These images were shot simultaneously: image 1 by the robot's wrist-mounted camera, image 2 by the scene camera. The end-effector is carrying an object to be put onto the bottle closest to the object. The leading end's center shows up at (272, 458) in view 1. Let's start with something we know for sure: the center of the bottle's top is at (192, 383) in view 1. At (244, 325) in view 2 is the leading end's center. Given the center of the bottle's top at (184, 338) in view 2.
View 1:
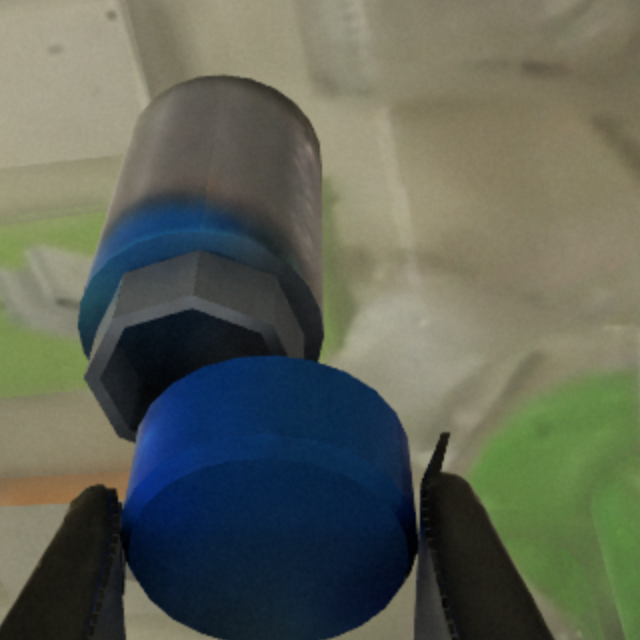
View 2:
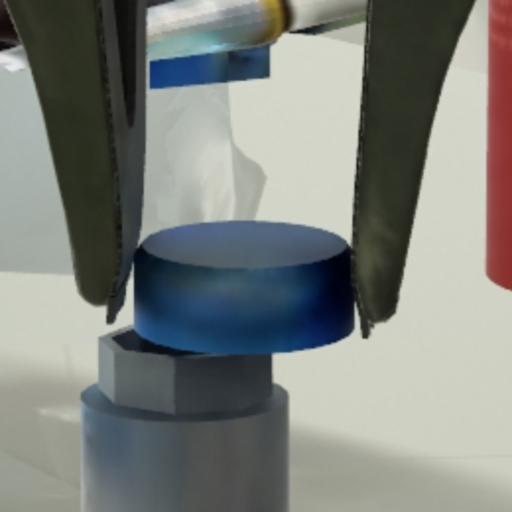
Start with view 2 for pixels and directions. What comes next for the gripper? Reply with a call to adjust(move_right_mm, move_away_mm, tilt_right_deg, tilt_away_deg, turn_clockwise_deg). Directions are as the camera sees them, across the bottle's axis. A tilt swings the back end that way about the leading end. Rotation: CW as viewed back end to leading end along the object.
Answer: adjust(-7.0, 6.7, 0, 1, 0)
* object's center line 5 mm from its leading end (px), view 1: (270, 506)
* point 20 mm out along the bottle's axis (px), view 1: (164, 584)
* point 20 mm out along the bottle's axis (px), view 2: (184, 173)
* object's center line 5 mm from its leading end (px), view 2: (244, 284)
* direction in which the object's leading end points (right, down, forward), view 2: [-0.01, 0.98, 0.19]
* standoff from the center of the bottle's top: 3.1 mm
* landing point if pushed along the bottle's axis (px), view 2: (244, 351)
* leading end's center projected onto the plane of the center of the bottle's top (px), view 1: (273, 432)
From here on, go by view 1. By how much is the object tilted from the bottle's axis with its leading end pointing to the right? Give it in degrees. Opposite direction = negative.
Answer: -0.4
